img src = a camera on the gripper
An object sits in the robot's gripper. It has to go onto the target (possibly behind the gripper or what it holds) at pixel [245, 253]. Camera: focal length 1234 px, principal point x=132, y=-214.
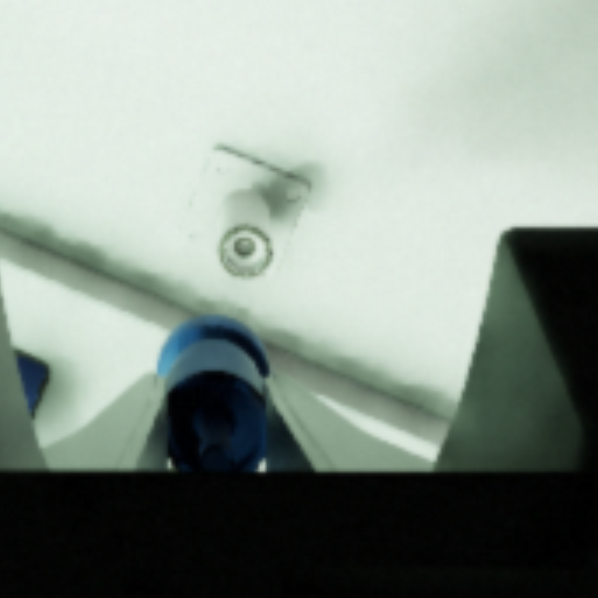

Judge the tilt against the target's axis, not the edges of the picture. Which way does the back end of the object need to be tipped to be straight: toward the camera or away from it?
The back end needs to be tipped away from the camera.
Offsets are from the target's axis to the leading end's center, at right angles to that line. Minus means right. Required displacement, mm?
-4.7 mm
